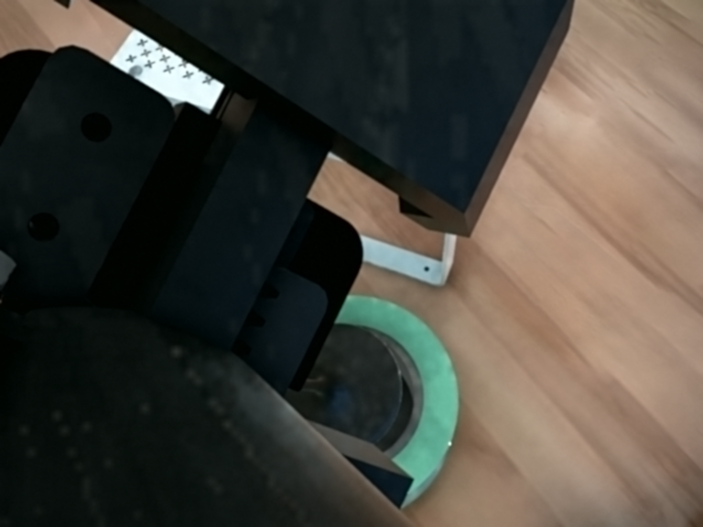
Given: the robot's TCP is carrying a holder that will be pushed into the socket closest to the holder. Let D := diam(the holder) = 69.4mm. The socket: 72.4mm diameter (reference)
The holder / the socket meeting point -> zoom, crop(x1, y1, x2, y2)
crop(170, 220, 460, 510)
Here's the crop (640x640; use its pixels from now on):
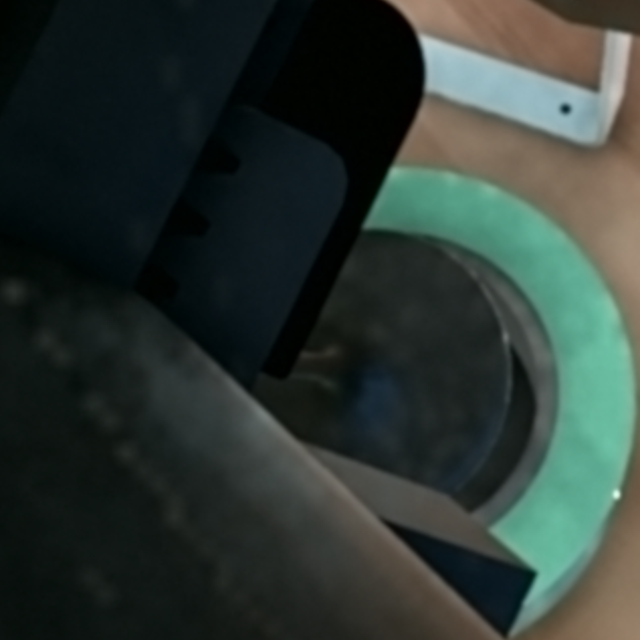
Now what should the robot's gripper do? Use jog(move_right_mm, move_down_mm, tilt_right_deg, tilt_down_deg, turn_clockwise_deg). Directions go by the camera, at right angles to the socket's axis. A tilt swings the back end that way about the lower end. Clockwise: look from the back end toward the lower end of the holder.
jog(4.1, 0.9, 11, -13, 0)
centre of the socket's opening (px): x=393, y=388
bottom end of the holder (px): x=371, y=371
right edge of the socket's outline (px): x=538, y=385
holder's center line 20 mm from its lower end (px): x=346, y=369
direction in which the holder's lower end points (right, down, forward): [0.27, 0.21, 0.94]
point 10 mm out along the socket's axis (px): x=389, y=378
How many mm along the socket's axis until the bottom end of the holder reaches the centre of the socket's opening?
Can't tell exactly from nearly end-on: probably 0 to 33 mm. A side view would help.
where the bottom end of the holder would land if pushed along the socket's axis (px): x=376, y=384
